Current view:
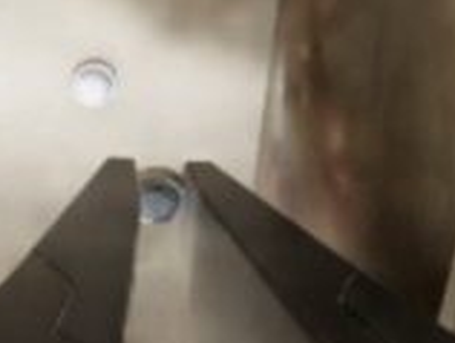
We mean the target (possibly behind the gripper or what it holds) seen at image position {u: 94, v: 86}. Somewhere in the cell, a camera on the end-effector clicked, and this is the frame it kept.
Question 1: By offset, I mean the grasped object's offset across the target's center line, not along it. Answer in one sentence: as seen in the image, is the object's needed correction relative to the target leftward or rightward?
Its needed correction is leftward.
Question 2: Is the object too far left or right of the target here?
right
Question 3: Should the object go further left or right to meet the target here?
left
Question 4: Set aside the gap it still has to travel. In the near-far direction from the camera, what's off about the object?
It's too far from the camera.
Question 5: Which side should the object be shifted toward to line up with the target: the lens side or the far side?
the lens side
